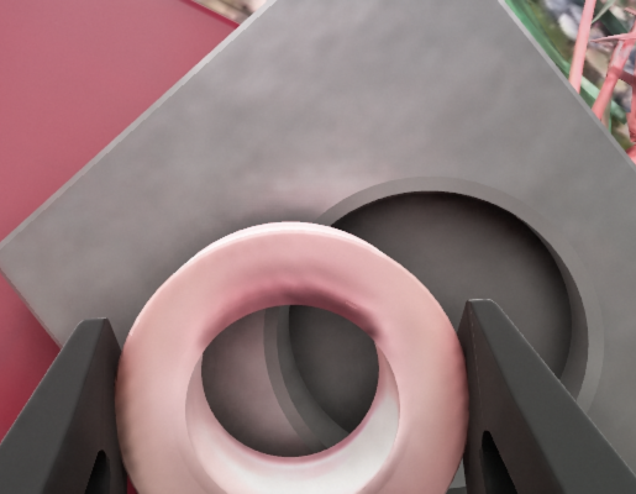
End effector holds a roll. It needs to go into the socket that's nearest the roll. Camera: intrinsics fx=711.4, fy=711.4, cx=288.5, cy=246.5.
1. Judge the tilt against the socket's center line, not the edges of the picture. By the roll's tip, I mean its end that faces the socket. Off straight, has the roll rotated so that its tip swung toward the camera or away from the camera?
Away from the camera
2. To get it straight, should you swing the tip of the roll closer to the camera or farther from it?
closer
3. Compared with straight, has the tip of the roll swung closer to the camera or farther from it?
farther
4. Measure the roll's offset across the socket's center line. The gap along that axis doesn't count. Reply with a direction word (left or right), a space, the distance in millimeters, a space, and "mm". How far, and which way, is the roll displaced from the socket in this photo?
left 18.6 mm
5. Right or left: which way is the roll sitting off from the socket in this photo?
left
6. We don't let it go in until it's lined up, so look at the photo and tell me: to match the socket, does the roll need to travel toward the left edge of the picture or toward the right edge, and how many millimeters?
Toward the right edge, 18.6 mm
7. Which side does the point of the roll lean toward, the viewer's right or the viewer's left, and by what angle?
The viewer's left, 10°
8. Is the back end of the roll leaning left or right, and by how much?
Right, 10°
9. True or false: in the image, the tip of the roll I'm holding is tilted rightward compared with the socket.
False
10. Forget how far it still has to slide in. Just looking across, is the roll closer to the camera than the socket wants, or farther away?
farther away
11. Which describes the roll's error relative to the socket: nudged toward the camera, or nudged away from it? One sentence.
It's nudged away from the camera.
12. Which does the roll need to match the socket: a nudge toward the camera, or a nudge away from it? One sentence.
It needs a nudge toward the camera.
